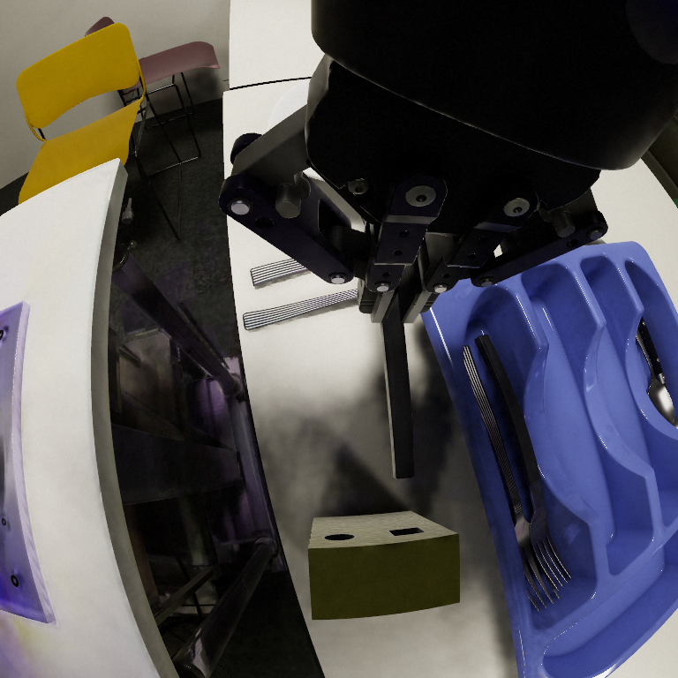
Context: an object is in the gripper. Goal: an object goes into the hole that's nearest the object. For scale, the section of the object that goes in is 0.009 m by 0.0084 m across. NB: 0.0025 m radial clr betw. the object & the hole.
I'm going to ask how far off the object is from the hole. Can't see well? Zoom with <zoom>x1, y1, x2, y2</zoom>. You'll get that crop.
<zoom>320, 400, 490, 570</zoom>
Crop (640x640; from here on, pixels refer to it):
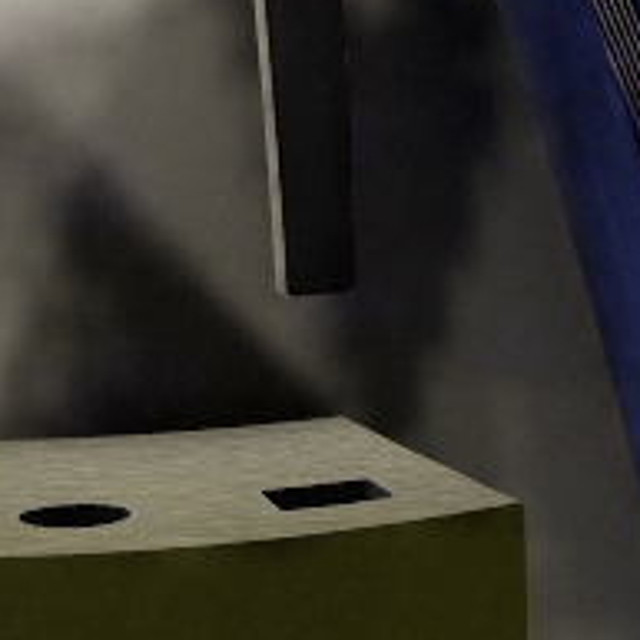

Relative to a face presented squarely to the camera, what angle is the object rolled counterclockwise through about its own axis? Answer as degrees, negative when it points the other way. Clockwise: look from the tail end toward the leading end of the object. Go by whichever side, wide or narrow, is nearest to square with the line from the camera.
+11.2

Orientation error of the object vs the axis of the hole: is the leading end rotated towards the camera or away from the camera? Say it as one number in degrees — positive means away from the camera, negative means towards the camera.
+1.0
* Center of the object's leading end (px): (315, 292)
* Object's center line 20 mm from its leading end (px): (306, 131)
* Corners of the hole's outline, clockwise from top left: (259, 490), (367, 478), (397, 497), (281, 511)
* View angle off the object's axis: 85.7°
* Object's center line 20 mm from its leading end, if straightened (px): (305, 132)
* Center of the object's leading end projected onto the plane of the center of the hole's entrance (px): (325, 496)
